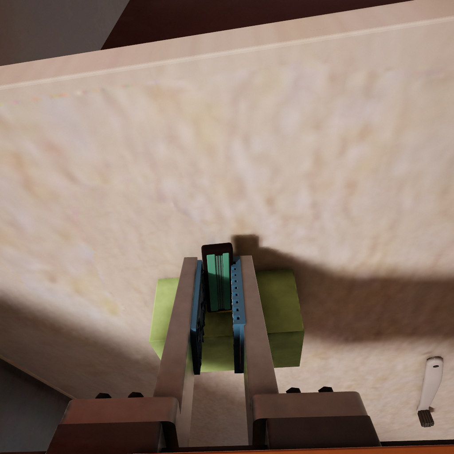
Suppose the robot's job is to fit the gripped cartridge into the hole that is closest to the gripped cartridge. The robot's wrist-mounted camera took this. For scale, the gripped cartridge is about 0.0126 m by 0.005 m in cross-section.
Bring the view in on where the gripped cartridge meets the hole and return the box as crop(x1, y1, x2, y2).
crop(190, 240, 290, 340)
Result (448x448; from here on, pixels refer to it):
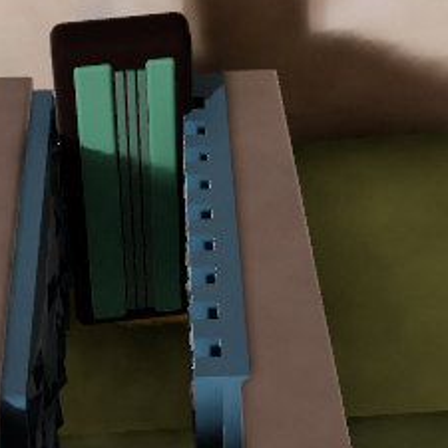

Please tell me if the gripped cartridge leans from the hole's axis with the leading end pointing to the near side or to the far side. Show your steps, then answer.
If it were straight, the gripped cartridge would be seen about 29° from end-on
It's seen about 37° from end-on
Its back end leans 37 - 29 = 8° to the far side, so its leading end points to the near side
=> Near side

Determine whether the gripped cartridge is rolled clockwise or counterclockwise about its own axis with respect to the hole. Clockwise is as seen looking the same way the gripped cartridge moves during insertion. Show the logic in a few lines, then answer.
Across its leading end, its midline runs from (74,313) to (193,300)
Matched to the hole, that would run from (74,308) to (194,305)
So it's rolled about 7° counterclockwise
=> Counterclockwise

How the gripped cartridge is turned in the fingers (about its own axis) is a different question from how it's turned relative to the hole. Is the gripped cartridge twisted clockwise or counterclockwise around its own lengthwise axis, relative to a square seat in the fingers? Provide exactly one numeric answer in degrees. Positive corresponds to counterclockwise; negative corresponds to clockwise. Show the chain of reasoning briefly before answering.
Across its leading end, its midline runs from (74,313) to (193,300)
Square in the fingers, that would run from (74,308) to (194,305)
So it's rolled about 6° counterclockwise
=> 6

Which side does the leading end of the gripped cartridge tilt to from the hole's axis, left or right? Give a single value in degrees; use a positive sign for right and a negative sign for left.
-6

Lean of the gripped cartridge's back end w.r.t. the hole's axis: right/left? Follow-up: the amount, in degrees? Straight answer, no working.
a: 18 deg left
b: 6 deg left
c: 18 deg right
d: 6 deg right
d

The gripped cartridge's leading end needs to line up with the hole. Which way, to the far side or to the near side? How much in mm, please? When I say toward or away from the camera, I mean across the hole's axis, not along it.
Far side, 2.1 mm

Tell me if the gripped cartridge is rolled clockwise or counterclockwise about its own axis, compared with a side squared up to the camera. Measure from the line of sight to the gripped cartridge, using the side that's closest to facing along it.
Counterclockwise

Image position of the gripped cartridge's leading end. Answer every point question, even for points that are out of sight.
(134,306)

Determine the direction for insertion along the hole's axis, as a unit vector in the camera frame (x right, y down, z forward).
[0.11, 0.66, 0.74]

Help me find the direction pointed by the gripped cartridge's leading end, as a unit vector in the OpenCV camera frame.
[0.02, 0.77, 0.64]

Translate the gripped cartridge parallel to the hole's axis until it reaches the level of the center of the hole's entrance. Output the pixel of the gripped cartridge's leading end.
(138,322)
